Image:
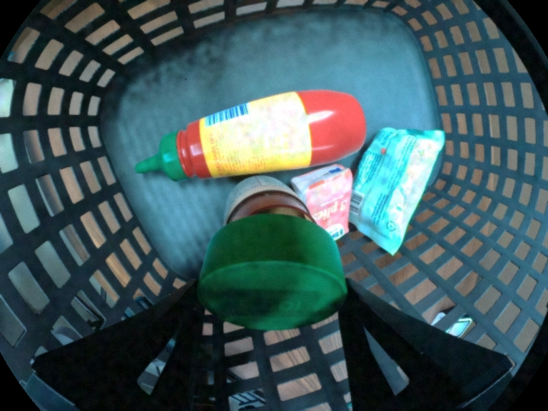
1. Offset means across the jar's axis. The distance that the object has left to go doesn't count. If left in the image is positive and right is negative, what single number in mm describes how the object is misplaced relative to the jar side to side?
+5 mm
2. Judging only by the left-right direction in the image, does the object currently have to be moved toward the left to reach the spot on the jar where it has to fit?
No
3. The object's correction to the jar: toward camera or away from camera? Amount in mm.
Away from camera, 7 mm.
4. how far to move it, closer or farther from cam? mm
farther, 7 mm
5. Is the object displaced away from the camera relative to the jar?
No
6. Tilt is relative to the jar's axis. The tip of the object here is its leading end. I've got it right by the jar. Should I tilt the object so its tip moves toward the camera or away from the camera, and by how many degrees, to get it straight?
Tip away from the camera, 15°
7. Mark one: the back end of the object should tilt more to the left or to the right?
right
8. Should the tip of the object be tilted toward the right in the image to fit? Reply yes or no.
no
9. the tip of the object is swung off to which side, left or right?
right
